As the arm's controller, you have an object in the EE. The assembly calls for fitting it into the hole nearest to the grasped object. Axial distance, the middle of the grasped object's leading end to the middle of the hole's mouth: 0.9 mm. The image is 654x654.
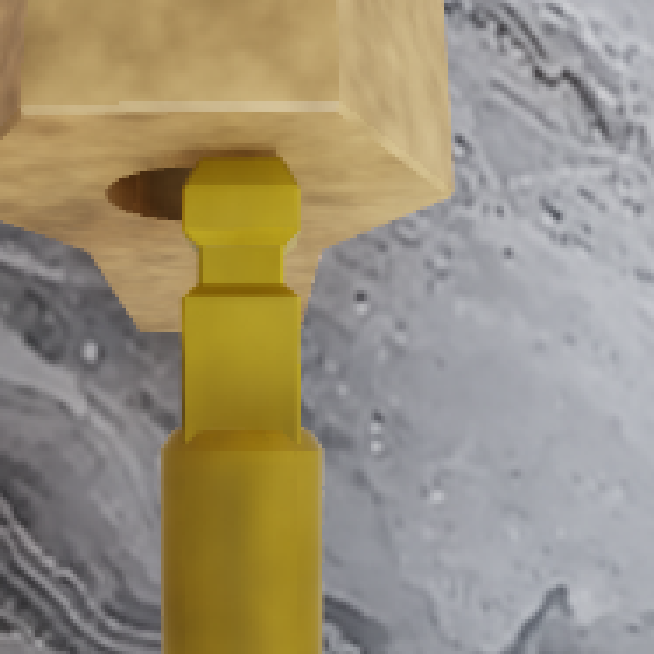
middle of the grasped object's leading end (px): [241, 165]
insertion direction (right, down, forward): [0.00, -0.99, 0.12]
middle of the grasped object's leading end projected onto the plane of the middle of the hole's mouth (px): [241, 154]
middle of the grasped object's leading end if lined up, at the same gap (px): [193, 205]
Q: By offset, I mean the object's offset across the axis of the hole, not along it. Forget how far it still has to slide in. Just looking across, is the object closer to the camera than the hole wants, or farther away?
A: closer
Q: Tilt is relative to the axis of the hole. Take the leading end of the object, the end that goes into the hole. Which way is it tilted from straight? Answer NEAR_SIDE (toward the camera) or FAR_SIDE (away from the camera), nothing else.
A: NEAR_SIDE
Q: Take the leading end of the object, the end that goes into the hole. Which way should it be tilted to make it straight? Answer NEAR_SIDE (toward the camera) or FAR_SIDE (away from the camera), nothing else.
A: FAR_SIDE
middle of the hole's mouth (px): [194, 196]
